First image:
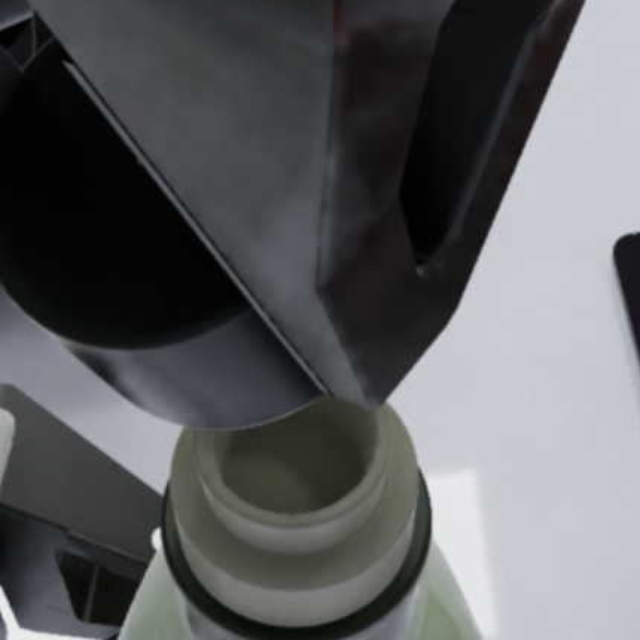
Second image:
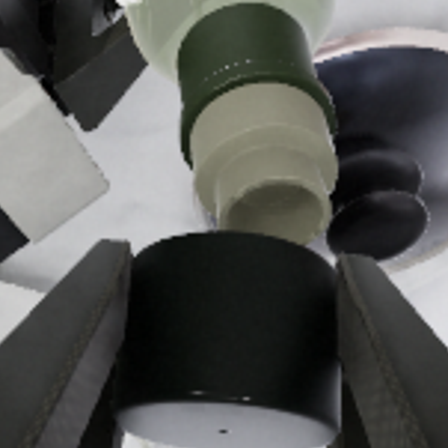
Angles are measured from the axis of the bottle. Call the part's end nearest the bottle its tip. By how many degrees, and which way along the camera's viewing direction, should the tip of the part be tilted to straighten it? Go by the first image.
6.3° toward the camera

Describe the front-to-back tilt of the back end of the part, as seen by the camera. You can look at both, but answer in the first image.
Leaning toward the camera

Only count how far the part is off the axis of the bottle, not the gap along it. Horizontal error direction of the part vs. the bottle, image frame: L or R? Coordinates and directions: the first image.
L

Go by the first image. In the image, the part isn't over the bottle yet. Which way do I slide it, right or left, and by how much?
Right, 4 mm

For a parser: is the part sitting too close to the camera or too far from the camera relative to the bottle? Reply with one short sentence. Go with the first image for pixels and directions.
It is too far from the camera.

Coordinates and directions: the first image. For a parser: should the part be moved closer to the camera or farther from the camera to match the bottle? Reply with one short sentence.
It should be moved closer to the camera.

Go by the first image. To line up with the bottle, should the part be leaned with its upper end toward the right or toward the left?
Its upper end should be leaned toward the right.
